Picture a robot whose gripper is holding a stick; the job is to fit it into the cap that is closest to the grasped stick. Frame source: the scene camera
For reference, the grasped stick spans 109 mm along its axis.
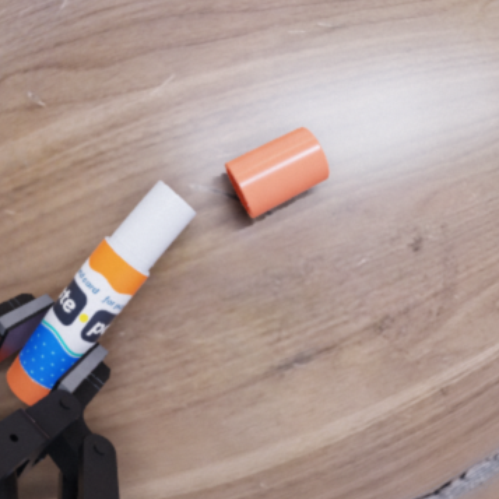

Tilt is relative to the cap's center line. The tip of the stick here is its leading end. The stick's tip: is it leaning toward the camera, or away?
away
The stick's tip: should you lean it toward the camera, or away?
toward
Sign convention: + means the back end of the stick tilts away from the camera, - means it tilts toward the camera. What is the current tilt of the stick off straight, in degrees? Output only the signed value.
-5
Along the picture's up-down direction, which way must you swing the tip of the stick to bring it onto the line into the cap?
Downward
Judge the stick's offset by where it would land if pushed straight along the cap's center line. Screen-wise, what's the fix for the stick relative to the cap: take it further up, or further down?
Take it further down on the screen.
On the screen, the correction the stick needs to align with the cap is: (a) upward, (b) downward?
(b) downward
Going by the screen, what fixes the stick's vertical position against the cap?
Bring it lower
